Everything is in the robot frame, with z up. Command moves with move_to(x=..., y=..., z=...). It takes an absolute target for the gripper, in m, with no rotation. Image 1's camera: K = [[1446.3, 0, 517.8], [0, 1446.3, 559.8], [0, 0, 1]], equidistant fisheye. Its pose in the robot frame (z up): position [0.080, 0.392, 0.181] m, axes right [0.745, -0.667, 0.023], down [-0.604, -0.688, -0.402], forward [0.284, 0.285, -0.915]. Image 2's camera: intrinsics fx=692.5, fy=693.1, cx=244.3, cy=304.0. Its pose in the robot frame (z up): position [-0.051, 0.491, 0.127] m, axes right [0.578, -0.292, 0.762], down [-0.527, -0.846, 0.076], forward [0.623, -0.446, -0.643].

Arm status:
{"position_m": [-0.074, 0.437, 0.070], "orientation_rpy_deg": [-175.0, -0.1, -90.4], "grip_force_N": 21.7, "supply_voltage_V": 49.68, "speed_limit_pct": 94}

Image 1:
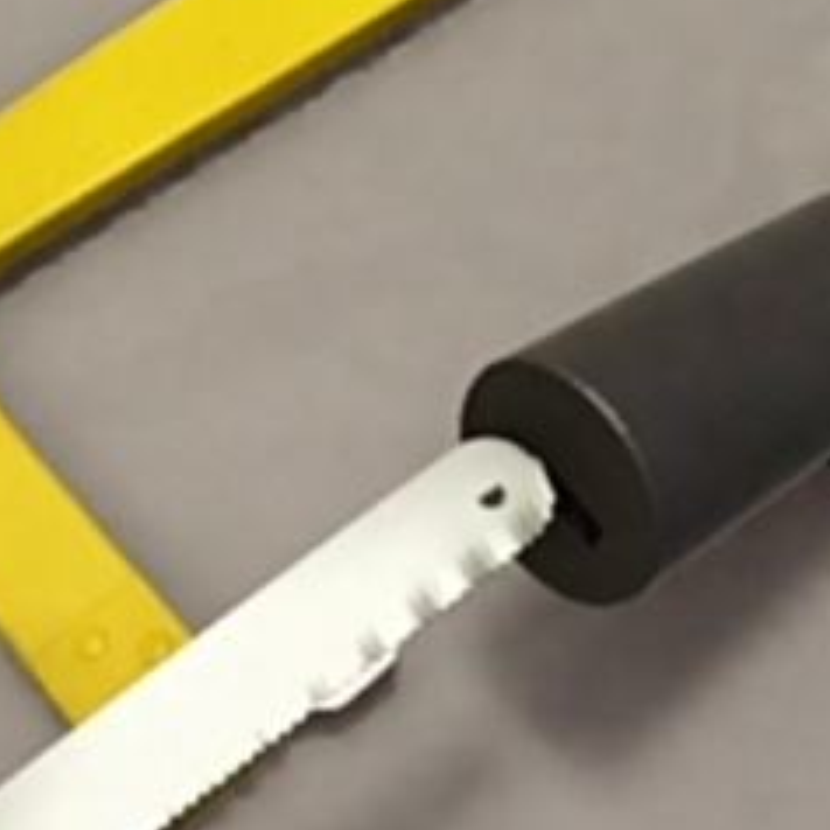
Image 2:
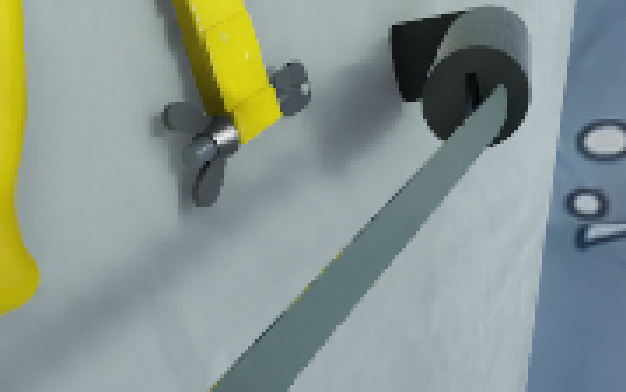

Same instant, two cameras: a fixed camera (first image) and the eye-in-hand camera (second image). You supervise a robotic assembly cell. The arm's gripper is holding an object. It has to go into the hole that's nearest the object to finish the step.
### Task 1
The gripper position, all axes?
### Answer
[-0.074, 0.437, 0.070]
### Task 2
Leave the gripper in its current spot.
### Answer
move_to(x=-0.074, y=0.437, z=0.070)
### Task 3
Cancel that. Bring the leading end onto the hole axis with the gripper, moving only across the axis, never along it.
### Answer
move_to(x=-0.076, y=0.437, z=0.062)
